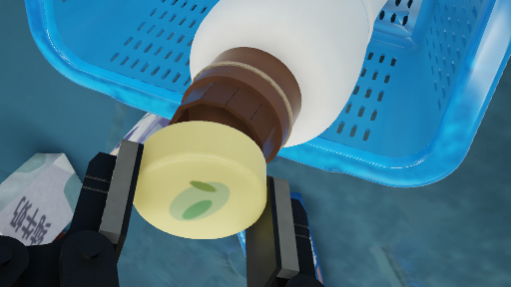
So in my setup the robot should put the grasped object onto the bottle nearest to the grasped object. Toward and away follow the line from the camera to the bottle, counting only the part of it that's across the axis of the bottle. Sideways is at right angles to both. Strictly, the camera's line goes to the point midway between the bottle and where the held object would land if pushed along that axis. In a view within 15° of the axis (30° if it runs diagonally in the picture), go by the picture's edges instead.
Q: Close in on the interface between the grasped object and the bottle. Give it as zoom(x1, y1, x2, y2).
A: zoom(90, 30, 310, 250)
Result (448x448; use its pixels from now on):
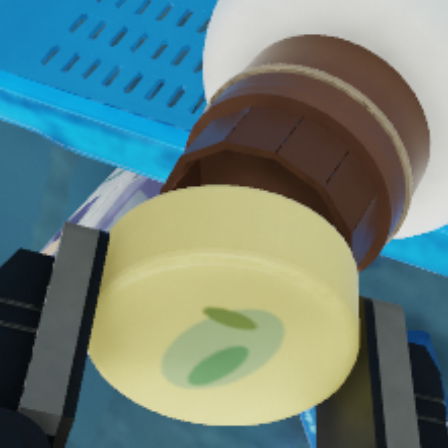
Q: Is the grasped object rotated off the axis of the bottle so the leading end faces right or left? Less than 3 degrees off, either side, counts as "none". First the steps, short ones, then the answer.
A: Leading end at (228, 274)
10 mm back along its center line: (224, 324)
If it were straight, that would be at (199, 314)
The difference has a component of 25.6 px right
At about 6.74 px/mm, that's 25.6 / 6.74 = 3.8 mm
Its back end leans asin(3.8 / 10) = 22° that way, so its leading end points left
=> Left
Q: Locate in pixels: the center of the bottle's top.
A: (255, 234)
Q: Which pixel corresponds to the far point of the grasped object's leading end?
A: (179, 346)
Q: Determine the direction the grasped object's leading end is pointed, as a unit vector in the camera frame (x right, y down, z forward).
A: [0.00, -0.71, 0.70]
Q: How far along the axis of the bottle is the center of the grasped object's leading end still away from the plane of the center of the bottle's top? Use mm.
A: 10.9 mm
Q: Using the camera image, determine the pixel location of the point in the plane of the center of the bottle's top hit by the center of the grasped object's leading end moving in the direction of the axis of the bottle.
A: (257, 234)
